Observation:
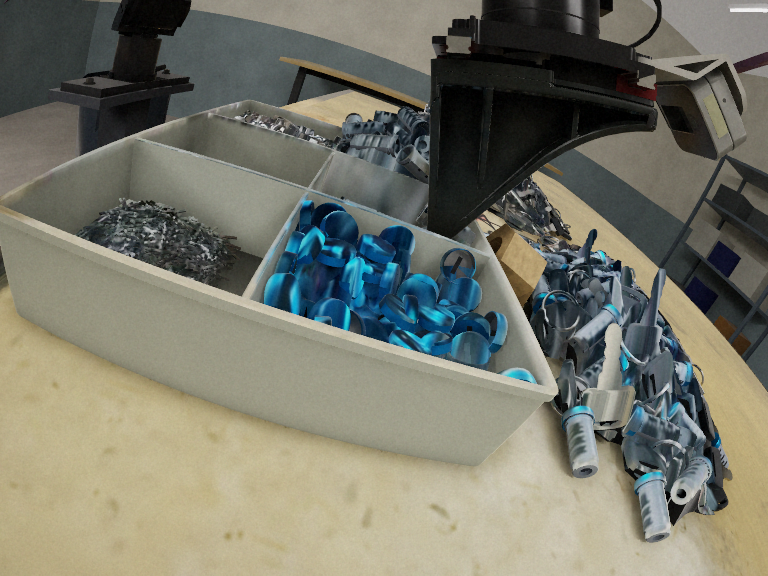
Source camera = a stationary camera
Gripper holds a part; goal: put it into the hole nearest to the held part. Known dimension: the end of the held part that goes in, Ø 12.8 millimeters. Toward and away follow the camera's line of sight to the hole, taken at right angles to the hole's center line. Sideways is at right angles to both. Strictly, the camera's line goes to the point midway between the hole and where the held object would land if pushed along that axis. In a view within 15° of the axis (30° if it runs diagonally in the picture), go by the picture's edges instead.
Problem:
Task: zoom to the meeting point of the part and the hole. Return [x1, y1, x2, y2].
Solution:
[400, 160, 520, 280]
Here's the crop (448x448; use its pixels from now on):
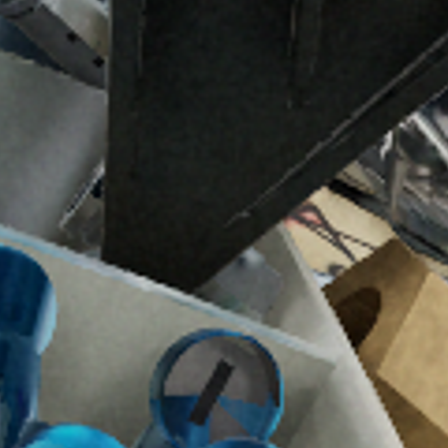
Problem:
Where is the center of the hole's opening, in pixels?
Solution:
[343, 329]
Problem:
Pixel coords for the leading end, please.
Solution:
[259, 309]
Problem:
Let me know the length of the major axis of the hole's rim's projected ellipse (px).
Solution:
104 px
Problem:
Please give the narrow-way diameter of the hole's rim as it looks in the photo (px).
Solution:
44 px
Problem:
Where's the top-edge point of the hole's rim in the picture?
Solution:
[377, 287]
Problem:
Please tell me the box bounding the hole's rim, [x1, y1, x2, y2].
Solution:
[306, 286, 382, 372]
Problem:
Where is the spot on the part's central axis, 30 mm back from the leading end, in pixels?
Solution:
[88, 185]
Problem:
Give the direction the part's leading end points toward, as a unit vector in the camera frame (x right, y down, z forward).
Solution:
[0.82, 0.55, 0.11]
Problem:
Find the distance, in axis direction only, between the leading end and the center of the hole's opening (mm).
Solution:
11 mm
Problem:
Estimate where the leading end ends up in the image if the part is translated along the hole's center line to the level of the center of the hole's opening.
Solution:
[315, 355]
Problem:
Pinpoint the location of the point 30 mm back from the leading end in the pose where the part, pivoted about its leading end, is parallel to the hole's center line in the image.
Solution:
[97, 180]
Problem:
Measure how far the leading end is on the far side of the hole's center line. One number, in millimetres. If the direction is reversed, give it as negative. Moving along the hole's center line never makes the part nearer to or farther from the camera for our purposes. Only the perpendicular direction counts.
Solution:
2
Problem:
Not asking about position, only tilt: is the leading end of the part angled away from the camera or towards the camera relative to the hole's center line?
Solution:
Towards
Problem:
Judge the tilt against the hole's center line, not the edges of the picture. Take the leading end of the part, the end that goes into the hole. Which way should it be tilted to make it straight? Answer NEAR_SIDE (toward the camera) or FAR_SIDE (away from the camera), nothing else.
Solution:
FAR_SIDE
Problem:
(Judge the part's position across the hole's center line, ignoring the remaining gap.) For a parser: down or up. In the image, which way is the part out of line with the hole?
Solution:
down
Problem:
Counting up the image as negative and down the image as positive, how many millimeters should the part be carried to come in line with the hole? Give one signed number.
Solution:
-6 mm
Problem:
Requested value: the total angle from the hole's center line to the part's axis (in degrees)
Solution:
9°
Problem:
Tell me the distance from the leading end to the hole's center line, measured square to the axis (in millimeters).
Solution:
6 mm
